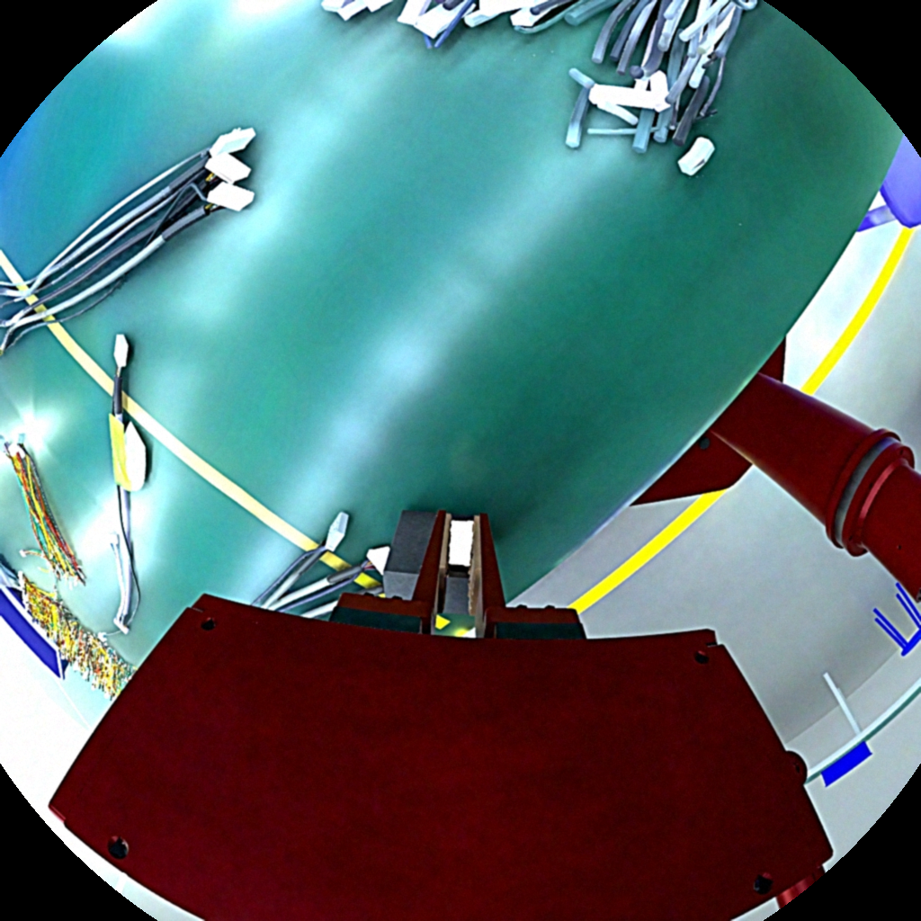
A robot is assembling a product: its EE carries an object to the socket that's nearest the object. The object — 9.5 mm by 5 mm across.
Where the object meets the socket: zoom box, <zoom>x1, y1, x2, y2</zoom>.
<zoom>410, 510, 510, 610</zoom>
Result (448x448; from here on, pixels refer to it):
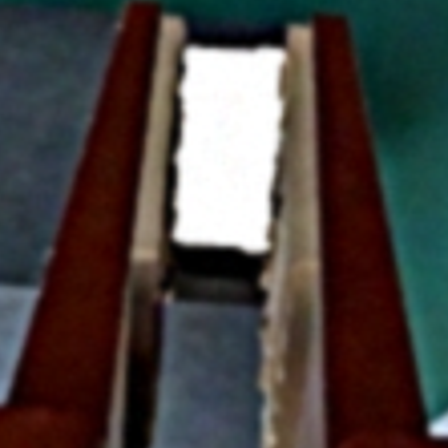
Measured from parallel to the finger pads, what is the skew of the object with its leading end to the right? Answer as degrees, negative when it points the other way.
0
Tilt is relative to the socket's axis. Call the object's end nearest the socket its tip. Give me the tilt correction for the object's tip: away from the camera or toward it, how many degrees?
Away from the camera, 4°
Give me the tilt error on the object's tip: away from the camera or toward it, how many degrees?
Toward the camera, 4°
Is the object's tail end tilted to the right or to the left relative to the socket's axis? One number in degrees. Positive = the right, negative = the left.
0
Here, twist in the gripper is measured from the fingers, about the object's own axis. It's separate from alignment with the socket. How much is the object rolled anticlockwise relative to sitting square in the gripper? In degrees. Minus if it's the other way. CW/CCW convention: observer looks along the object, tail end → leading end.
1
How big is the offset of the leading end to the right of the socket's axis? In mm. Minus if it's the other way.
-2
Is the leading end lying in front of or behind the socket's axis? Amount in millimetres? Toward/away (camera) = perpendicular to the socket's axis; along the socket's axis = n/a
2 mm behind
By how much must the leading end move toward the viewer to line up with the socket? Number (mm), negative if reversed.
2
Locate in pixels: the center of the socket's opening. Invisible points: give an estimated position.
(238, 253)
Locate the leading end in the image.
(219, 233)
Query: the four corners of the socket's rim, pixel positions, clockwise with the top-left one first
(180, 224), (299, 233), (299, 283), (175, 274)
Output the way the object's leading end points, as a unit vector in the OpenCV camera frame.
[-0.07, 0.93, 0.36]
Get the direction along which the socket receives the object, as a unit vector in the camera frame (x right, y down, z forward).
[-0.06, 0.90, 0.43]
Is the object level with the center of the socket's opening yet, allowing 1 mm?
yes
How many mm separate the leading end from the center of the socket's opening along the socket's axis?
1 mm
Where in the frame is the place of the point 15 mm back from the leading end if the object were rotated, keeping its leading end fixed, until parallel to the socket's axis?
(228, 115)
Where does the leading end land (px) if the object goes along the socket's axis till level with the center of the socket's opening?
(218, 238)
